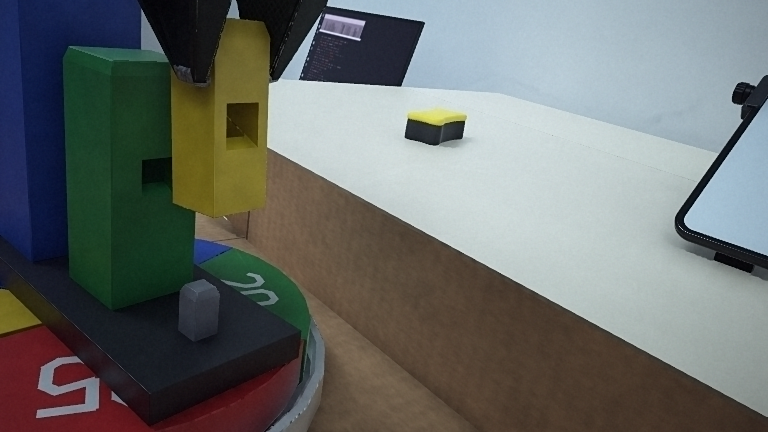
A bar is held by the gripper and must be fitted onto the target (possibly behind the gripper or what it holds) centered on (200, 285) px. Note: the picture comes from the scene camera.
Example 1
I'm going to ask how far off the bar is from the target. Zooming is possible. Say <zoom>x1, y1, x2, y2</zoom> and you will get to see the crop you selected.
<zoom>50, 50, 410, 410</zoom>
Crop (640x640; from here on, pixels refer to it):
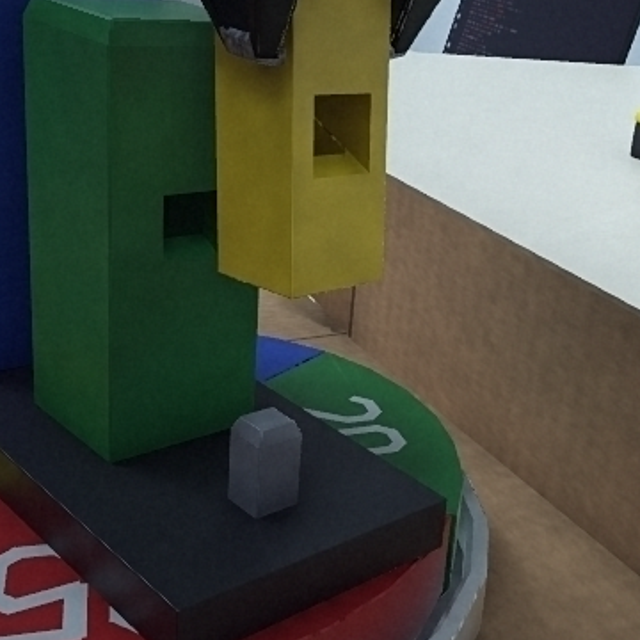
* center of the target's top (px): [267, 417]
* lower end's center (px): [301, 276]
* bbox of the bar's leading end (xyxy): [216, 256, 384, 300]
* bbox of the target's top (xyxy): [233, 403, 299, 432]
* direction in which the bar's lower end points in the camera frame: [-0.08, 0.96, 0.28]
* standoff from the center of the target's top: 19.3 mm
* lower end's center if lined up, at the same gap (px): [273, 274]
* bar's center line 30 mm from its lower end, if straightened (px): [316, 26]
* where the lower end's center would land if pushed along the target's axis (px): [293, 418]

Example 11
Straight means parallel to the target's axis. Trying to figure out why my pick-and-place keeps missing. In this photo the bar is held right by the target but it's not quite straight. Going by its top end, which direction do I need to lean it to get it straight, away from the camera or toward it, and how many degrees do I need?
Toward the camera, 4°

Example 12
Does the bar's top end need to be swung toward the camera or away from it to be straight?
The top end needs to be swung toward the camera.

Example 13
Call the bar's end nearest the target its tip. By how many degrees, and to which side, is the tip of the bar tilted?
3° to the right

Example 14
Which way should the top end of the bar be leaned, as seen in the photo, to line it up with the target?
Right

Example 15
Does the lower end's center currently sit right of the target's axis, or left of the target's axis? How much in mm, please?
right, 3.2 mm

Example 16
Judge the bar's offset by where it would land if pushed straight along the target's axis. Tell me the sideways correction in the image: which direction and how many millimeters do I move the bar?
Left, 3.2 mm
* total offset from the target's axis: 3.2 mm
